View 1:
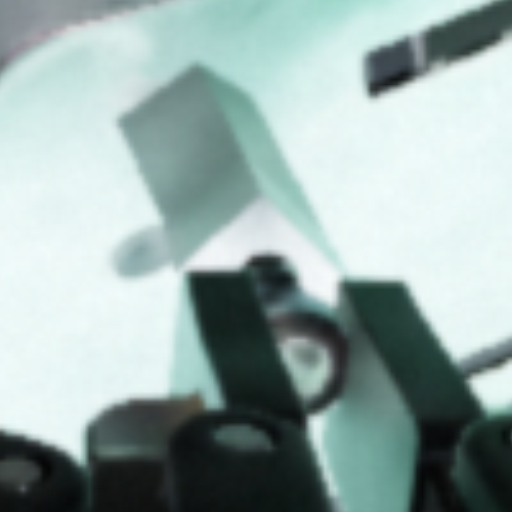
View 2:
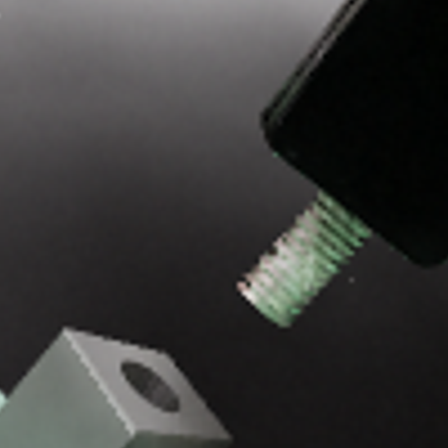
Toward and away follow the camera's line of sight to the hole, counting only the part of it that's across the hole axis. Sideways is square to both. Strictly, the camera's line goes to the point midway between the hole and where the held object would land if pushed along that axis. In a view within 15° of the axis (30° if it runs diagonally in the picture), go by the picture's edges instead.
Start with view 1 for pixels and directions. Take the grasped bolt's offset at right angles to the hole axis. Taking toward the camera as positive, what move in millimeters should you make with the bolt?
-4.7 mm
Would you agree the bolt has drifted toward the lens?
Yes
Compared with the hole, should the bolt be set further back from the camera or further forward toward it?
Further back
